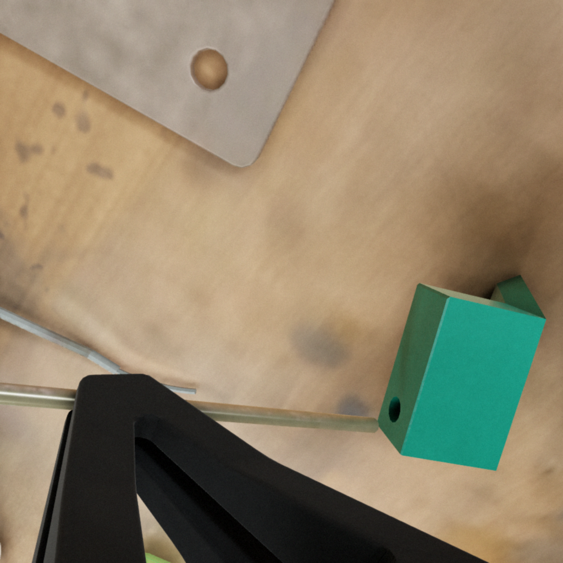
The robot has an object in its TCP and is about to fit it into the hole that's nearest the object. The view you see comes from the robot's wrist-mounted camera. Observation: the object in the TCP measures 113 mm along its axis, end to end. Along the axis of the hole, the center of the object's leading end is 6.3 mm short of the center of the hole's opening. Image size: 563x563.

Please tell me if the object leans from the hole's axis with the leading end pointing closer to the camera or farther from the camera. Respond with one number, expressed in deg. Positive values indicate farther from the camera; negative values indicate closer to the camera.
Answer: 17

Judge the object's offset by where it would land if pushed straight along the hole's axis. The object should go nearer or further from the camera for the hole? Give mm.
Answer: Further, 2.5 mm.

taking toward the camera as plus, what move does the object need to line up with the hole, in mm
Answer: -2.5 mm

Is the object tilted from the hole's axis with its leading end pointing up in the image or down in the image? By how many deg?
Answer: up, 3°
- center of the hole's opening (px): (394, 409)
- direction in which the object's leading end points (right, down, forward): [0.85, 0.20, 0.49]
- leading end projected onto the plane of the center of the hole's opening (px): (396, 429)
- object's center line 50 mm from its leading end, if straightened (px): (189, 393)
